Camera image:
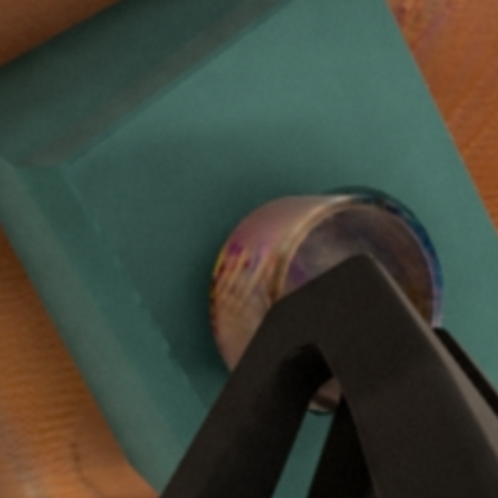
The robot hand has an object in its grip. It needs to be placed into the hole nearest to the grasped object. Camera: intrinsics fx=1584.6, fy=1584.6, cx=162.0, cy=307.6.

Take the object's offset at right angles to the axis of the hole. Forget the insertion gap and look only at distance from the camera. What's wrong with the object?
Too close to the camera.
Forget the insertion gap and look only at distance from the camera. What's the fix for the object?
Move it away from the camera.
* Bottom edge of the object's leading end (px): (289, 405)
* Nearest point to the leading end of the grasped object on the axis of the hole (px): (380, 306)
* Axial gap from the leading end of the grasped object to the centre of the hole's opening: 5.5 mm
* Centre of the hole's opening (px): (354, 304)
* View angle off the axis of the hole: 39°
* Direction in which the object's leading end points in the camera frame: [-0.53, -0.05, 0.85]
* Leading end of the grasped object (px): (297, 300)
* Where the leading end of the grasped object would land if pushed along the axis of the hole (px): (272, 298)
